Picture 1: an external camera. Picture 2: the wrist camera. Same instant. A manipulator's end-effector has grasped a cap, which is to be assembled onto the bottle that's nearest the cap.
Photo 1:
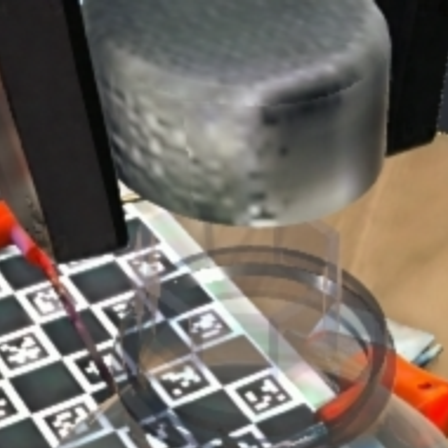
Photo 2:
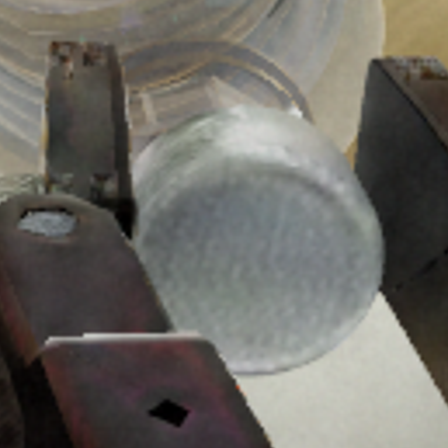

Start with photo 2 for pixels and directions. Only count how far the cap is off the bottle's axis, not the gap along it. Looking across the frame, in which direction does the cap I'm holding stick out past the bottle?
To the right.
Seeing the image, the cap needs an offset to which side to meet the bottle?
The left
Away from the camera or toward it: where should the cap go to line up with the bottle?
Away from it
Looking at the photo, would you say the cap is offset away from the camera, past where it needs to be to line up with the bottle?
No
